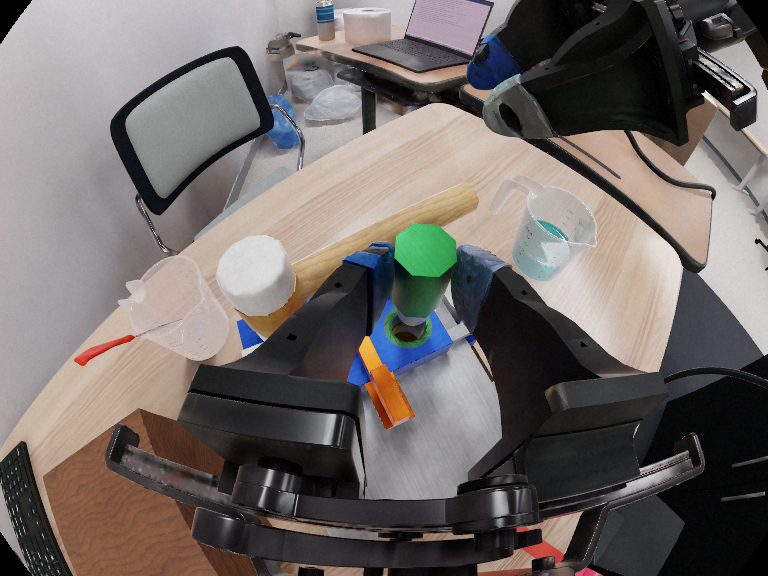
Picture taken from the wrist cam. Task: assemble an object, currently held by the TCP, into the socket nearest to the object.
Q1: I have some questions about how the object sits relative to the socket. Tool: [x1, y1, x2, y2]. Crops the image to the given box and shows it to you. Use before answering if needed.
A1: [330, 220, 500, 390]
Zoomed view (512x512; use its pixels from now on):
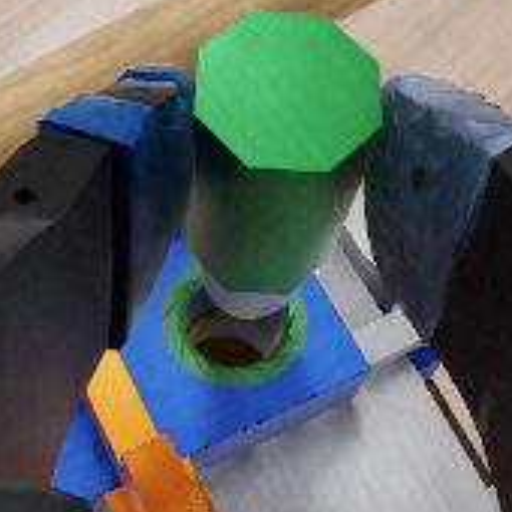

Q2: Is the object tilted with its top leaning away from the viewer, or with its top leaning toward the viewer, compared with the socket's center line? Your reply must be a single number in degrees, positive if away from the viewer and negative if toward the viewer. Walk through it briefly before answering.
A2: Lower end at x=248, y=280
50 mm back along its center line: x=277, y=143
If it were straight, that would be at x=278, y=111
The difference has a component of 30.5 px toward the viewer
At about 6.21 px/mm, that's 30.5 / 6.21 = 4.9 mm
Its top leans asin(4.9 / 50) = 6° that way, so its lower end points away from the viewer
=> -6

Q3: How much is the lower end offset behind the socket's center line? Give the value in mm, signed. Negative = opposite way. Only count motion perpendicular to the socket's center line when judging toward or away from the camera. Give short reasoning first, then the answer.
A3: Lower end at x=248, y=280, socket at x=234, y=318
Gap along the axis ≈ 9.8 mm
Pushed straight in, it lands at x=243, y=304
Its miss has a component of 15.3 px away from the viewer
Scale that way ≈ 4.91 px/mm
Offset = 15.3 / 4.91 = 3.1 mm
=> 3.1
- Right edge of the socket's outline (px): x=288, y=327
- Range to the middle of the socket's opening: 17.4 cm
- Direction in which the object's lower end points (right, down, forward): [0.01, 0.43, 0.90]
